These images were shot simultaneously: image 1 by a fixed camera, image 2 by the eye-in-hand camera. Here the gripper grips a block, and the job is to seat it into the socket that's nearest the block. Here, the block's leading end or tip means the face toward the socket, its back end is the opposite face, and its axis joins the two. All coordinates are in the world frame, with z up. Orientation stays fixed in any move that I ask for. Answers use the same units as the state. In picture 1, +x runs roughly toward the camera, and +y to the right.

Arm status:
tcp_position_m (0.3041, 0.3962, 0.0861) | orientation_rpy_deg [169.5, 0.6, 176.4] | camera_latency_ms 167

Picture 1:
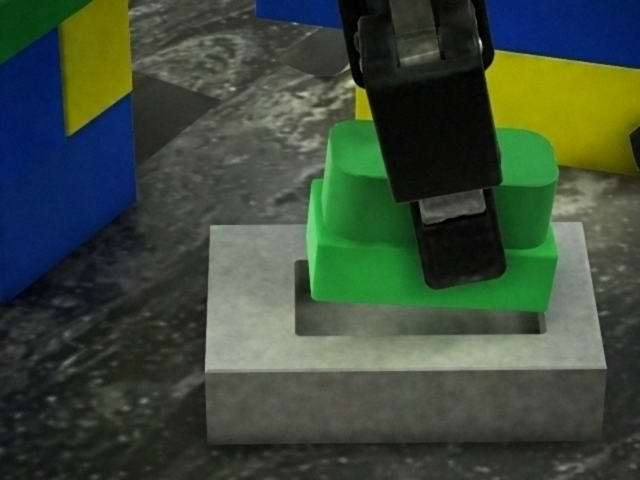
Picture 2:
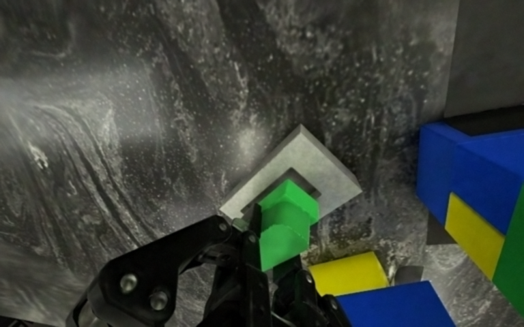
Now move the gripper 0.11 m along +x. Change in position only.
(0.1100, 0.0000, 0.0000)
